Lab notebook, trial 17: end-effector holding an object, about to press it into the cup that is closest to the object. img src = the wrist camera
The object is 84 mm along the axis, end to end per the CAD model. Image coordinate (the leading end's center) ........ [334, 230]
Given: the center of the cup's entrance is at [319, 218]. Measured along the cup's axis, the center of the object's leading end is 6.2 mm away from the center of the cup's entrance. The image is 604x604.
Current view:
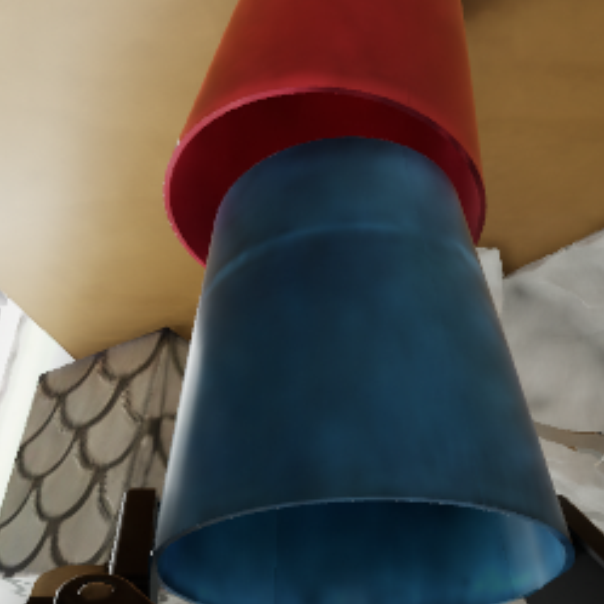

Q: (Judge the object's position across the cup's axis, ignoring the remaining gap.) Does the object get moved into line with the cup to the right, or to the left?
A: left

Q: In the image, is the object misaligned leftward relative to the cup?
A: No

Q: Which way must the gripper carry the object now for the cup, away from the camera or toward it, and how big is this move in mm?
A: Away from the camera, 3.7 mm.

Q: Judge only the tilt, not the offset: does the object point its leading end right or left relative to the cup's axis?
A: Left

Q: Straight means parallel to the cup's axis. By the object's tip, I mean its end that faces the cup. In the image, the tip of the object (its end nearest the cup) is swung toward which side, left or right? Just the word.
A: left
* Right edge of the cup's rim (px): [475, 236]
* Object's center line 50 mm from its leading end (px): [344, 418]
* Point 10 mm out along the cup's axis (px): [314, 251]
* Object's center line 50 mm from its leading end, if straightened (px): [308, 419]
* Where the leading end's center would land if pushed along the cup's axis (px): [337, 210]
